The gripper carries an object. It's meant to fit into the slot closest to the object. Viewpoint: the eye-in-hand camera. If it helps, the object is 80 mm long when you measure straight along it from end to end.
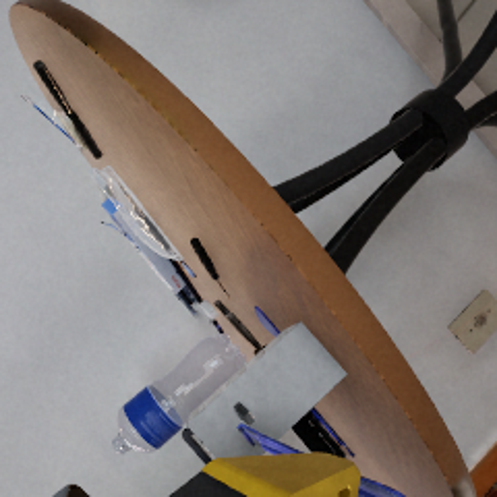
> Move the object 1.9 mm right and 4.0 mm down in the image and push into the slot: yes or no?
No. That move goes the wrong way. Swing the object's rear end 27° left and 6° up in the image, pivoting on its leading end. Move the object 1.9 mm right and 4.0 mm up in the image. Then slide it straight in.
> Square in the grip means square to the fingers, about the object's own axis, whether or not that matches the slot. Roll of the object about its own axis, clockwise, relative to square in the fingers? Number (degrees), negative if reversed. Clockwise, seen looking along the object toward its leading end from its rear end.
0
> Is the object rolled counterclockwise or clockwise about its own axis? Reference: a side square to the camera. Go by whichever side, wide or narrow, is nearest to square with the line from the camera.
clockwise
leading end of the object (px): (245, 434)
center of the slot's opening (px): (243, 414)
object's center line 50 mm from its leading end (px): (330, 474)
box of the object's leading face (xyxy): [236, 422, 255, 446]
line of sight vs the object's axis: 35°
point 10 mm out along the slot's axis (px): (245, 416)
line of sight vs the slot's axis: 8°
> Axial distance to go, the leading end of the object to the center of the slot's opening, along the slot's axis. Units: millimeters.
Unclear when looking along the axis: probably 18 to 40 mm. A side view would settle it.
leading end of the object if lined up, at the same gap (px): (250, 424)
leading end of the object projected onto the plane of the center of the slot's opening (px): (240, 422)
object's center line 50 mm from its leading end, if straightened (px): (259, 464)
